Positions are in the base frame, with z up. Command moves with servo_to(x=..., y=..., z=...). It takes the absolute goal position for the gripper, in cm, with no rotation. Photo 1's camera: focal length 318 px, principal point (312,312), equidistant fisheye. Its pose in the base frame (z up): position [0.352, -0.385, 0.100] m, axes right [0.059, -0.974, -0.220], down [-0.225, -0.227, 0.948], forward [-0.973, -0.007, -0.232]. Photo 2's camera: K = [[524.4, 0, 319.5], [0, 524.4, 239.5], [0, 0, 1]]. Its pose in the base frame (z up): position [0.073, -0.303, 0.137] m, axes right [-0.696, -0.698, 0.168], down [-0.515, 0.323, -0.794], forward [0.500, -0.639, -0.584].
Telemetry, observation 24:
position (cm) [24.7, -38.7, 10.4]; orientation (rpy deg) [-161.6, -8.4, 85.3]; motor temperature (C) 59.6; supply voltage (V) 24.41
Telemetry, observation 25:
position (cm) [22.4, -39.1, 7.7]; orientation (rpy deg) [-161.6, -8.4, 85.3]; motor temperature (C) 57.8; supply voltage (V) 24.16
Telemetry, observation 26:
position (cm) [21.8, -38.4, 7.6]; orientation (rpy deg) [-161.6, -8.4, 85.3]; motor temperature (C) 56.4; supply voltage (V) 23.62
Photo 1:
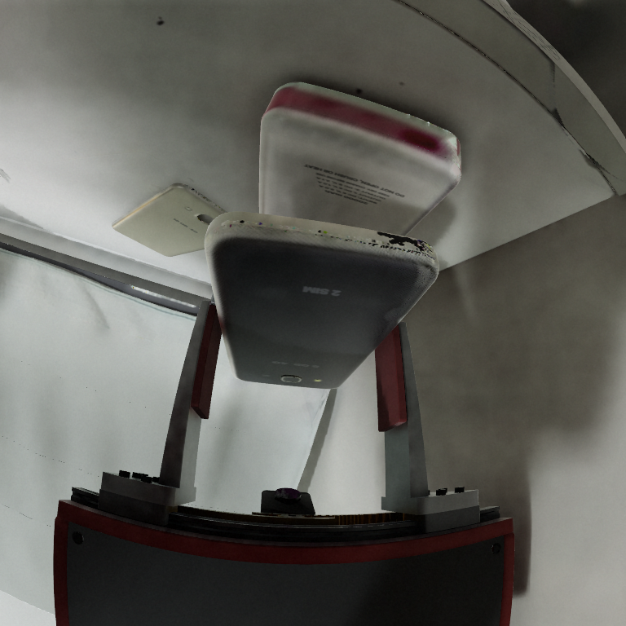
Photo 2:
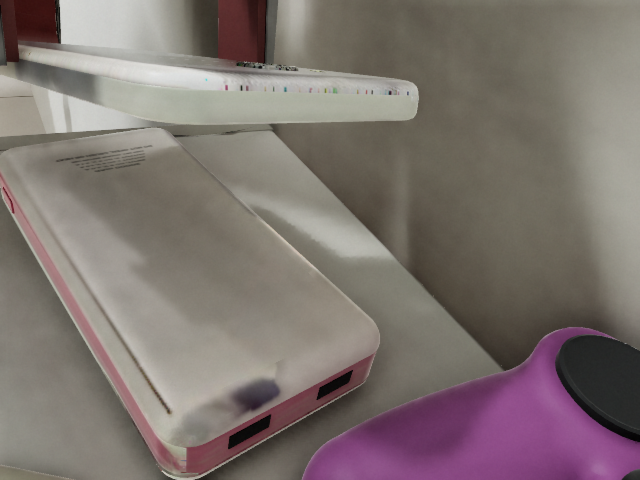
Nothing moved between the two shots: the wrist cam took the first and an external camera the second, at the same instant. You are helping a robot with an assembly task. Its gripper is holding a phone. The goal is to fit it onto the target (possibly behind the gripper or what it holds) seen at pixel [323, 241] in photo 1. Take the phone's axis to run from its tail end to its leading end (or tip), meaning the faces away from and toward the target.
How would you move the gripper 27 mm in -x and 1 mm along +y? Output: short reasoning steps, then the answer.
Now at [21.8, -38.4, 7.6]
Move by [-2.7, 0.1, 0.0]
x: 21.8 - 2.7 = 19.1
y: -38.4 + 0.1 = -38.3
z: 7.6 + 0.0 = 7.6
So: servo_to(x=19.1, y=-38.3, z=7.6)

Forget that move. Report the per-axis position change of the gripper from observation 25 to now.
[-0.6, 0.7, -0.1]

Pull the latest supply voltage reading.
23.62 V
